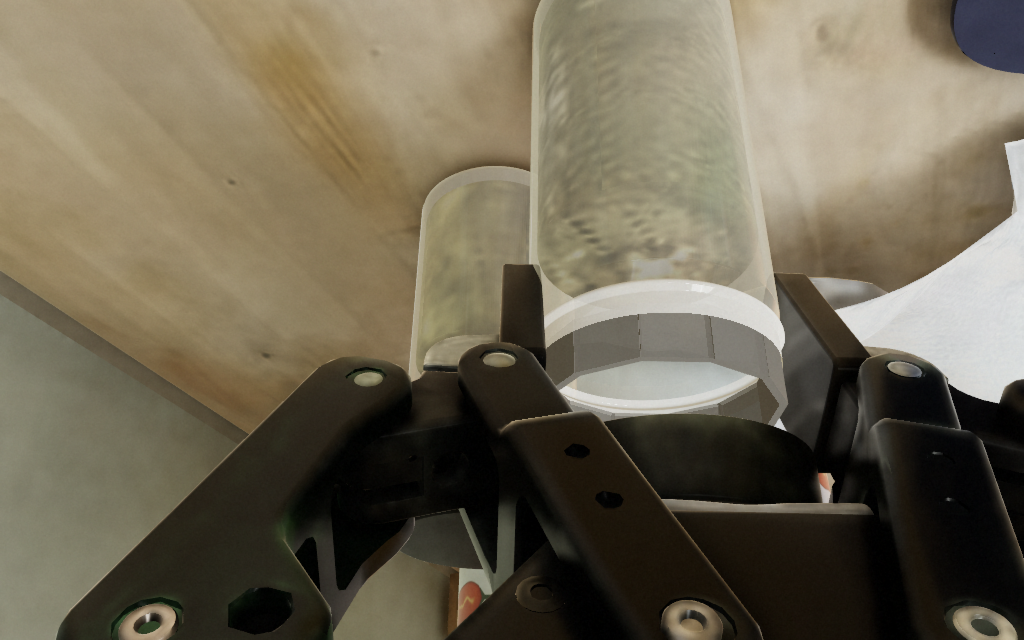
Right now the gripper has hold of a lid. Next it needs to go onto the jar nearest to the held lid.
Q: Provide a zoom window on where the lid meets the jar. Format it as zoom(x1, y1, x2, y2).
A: zoom(440, 200, 860, 620)
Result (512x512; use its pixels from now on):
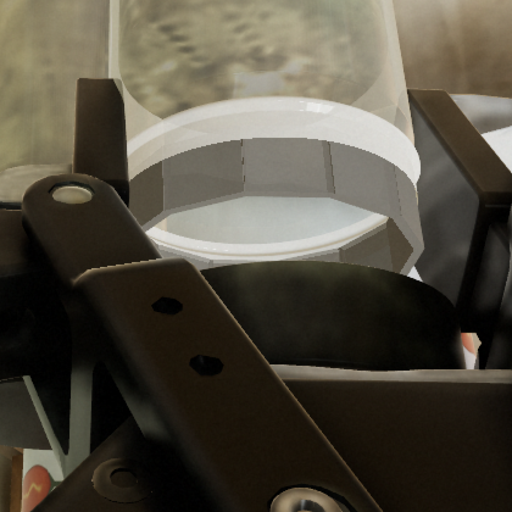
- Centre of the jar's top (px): (265, 264)
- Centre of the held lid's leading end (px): (273, 334)
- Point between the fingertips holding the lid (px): (251, 134)
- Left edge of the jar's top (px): (115, 274)
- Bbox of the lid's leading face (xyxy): [96, 259, 458, 390]
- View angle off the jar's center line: 65.3°
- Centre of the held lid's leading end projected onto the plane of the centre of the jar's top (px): (267, 269)

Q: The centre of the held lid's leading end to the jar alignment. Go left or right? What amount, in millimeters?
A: 0.3 mm left

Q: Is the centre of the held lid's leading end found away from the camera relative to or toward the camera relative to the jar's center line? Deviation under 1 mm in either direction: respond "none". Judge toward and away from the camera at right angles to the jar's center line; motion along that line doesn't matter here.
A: Away

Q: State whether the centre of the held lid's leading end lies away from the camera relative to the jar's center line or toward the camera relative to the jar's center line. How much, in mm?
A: 1.8 mm away

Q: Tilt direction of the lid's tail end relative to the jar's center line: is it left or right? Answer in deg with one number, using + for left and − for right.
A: 0.5
